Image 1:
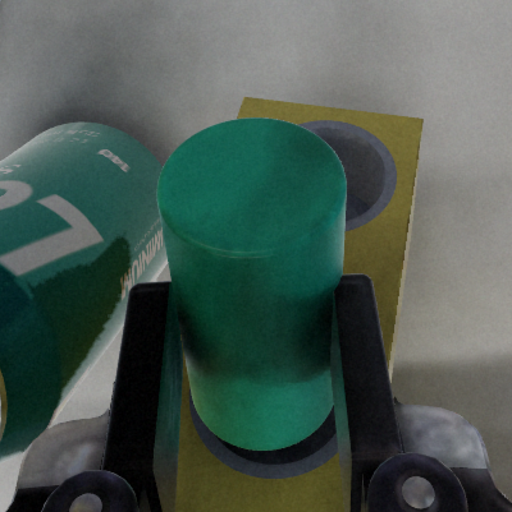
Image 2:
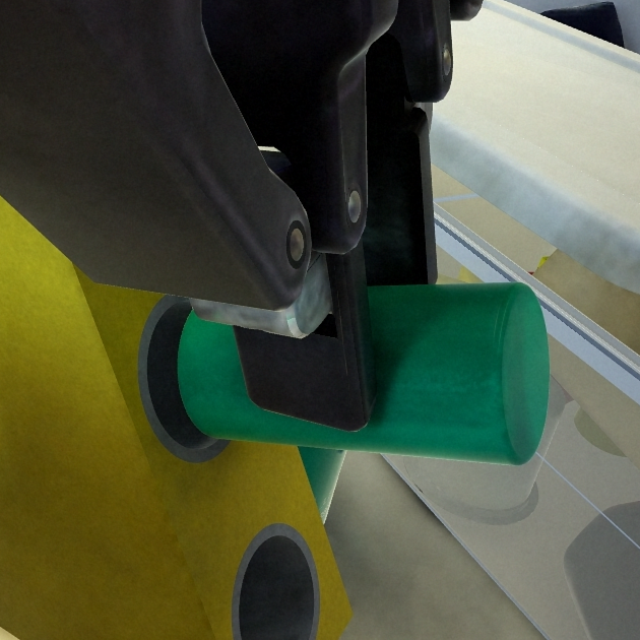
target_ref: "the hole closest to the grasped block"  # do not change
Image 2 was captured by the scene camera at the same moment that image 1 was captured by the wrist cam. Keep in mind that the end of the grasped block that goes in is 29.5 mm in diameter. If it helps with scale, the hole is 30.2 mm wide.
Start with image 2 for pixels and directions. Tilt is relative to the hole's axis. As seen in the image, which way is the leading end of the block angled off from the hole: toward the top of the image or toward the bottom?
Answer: top

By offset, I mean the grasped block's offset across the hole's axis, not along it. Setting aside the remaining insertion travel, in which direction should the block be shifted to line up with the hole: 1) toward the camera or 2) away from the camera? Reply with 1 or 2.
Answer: 1

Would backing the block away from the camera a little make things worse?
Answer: Yes

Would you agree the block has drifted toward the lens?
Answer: No

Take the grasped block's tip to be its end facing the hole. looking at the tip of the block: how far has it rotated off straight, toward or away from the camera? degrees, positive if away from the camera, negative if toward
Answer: -2.1°

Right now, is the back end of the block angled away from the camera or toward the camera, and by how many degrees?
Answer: Away from the camera, 2.1 degrees

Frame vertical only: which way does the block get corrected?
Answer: Toward the bottom

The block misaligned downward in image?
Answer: No
